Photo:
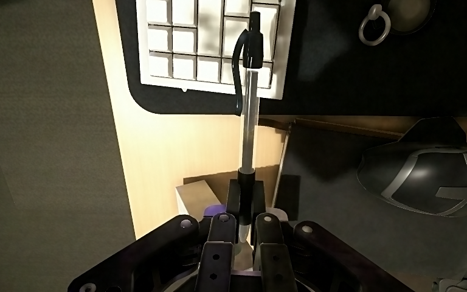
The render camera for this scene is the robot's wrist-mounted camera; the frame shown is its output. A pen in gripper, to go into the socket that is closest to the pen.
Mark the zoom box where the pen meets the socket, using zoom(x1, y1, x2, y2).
zoom(170, 190, 270, 290)
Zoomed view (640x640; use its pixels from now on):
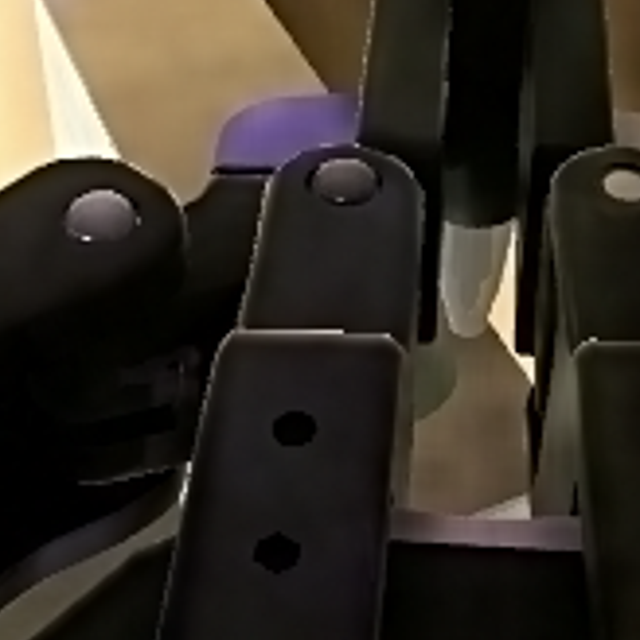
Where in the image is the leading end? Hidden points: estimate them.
(467, 325)
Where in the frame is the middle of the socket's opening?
(384, 373)
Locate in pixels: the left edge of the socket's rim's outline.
(311, 376)
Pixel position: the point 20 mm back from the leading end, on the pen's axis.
(475, 173)
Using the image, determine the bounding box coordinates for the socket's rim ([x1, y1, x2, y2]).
[311, 321, 457, 427]
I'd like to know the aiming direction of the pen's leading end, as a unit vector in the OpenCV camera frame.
[-0.03, 0.92, 0.39]
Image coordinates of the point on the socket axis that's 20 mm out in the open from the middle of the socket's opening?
(376, 227)
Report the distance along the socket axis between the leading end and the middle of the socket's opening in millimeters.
9 mm
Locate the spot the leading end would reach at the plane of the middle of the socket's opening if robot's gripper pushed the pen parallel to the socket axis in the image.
(469, 387)
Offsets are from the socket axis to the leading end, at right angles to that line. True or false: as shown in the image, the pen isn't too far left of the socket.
True
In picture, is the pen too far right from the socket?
Yes
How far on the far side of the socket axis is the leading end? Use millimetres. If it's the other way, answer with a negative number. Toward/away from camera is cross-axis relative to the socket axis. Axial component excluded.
-3
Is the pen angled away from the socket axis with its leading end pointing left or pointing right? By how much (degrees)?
4° left
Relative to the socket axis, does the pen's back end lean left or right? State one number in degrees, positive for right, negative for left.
4
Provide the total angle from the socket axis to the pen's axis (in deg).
4
